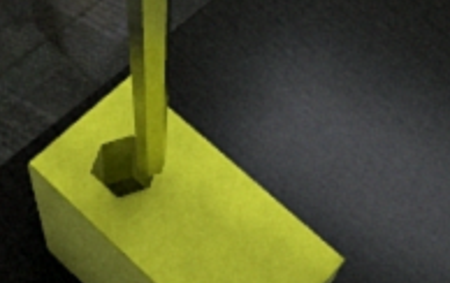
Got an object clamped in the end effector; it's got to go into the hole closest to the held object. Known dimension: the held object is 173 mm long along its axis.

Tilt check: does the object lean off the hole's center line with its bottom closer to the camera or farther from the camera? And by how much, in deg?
farther, 7.3 degrees
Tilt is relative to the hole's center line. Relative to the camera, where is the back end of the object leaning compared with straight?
Toward the camera
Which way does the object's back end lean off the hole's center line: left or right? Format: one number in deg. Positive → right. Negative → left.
-3.1
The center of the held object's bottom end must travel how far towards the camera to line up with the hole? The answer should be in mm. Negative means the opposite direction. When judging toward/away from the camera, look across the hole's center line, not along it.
-0.1
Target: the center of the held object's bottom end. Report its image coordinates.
(151,164)
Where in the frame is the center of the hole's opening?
(125,165)
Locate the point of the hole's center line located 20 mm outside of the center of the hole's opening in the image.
(123,105)
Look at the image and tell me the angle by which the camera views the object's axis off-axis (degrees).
17.7 degrees
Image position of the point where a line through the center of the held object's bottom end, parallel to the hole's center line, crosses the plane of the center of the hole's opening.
(151,166)
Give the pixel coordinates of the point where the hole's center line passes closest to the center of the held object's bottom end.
(125,163)
